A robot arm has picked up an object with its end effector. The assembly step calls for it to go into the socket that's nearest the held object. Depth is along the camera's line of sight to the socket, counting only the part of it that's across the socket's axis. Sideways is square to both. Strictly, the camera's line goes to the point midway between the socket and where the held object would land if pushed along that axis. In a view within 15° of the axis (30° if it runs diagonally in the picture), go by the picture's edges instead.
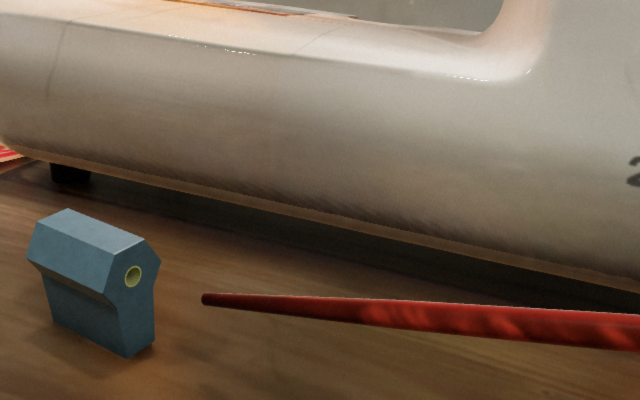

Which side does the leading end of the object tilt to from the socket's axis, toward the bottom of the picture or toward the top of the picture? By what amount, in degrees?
12 deg down
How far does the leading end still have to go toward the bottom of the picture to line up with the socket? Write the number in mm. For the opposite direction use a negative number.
2.0
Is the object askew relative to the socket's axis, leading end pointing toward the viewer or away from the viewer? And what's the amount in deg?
13 deg away
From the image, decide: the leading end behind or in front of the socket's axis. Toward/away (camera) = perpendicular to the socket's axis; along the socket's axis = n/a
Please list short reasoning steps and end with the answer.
Leading end at (203,298), socket at (133,276)
Gap along the axis ≈ 20.3 mm
Pushed straight in, it lands at (150,276)
Its miss has a component of 15.8 px away from the viewer
Scale that way ≈ 2.4 px/mm
Offset = 15.8 / 2.4 = 6.6 mm
Final answer: Behind
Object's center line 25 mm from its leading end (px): (271,304)
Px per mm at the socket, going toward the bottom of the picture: 3.7
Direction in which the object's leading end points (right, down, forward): [-0.77, 0.02, 0.63]
